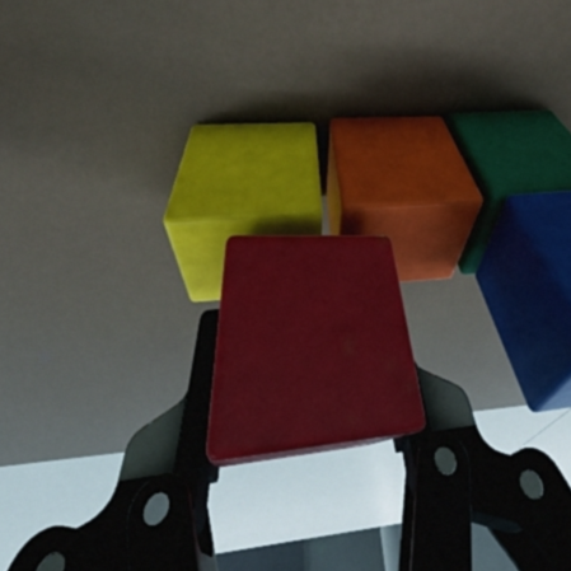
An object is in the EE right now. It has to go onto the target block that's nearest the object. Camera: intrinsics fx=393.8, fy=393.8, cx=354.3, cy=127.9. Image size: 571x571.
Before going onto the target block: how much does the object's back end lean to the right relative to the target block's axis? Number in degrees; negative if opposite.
1.1

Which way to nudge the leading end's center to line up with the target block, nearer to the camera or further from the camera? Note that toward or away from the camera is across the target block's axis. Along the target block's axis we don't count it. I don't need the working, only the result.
further

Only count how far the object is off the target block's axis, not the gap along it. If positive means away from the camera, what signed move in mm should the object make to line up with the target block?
+4.9 mm

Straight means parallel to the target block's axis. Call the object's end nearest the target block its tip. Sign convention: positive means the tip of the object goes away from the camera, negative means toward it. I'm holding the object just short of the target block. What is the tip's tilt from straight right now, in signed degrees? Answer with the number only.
-11.0

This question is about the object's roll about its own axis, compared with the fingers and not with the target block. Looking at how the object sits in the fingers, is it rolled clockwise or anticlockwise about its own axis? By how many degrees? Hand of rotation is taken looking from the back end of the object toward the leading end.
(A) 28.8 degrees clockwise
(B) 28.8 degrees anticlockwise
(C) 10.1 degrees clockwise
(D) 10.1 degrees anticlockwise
C

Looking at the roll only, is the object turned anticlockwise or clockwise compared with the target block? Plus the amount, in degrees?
8.5 degrees clockwise

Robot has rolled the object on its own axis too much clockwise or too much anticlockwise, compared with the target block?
clockwise

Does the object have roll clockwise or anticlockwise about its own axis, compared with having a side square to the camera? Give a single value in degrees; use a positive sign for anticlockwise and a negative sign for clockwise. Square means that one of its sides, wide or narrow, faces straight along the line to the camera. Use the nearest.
-9.2

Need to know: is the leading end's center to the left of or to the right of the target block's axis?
right

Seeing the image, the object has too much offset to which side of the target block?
The right
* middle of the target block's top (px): [250, 262]
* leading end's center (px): [301, 265]
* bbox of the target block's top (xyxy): [160, 213, 322, 304]
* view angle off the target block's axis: 56.6 degrees
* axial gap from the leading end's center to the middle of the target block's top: 5.3 mm
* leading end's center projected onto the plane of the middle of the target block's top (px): [301, 252]
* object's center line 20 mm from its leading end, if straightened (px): [303, 324]
